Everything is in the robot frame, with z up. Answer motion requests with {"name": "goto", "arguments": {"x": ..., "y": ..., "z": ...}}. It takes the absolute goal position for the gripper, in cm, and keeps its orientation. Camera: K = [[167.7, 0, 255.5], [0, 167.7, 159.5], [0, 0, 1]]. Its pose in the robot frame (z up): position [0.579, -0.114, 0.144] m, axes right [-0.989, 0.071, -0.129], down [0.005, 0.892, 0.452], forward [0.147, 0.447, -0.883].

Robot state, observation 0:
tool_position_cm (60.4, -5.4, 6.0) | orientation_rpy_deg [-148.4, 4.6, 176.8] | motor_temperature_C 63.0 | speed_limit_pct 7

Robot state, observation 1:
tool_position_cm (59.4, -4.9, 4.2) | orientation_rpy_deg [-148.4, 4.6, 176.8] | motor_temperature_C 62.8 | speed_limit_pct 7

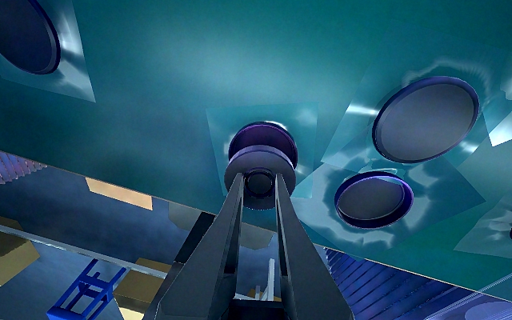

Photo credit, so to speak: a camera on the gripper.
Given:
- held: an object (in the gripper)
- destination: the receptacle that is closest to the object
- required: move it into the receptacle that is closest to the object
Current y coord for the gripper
-4.9 cm
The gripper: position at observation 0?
(60.4, -5.4, 6.0)
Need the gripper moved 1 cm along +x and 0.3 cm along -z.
{"name": "goto", "arguments": {"x": 60.4, "y": -4.9, "z": 3.9}}
